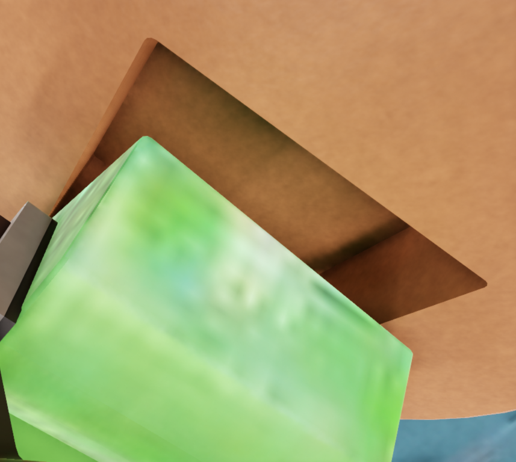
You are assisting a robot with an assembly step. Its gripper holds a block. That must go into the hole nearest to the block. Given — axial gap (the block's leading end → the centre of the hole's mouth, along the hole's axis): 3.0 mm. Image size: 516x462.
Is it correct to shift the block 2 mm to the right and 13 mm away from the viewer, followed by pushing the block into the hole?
Not yet. That move goes the wrong way. Tilt the block's tail end 4° toward the viewer, pivoting on its leading end. Roll it 8° anticlockwise, as seen from its tail end. Shift the block 2 mm to the right and 13 mm toward the viewer. Then guide it straight in.
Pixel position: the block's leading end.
[198, 287]
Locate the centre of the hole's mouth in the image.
[228, 249]
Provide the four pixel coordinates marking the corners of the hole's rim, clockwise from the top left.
[147, 33], [491, 285], [270, 362], [43, 224]
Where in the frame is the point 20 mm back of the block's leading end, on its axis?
[157, 374]
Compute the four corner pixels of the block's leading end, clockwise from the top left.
[29, 237], [147, 129], [416, 351], [225, 370]
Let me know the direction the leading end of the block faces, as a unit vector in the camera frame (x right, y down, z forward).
[0.38, -0.77, 0.52]
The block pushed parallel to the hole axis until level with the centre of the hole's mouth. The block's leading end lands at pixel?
[203, 275]
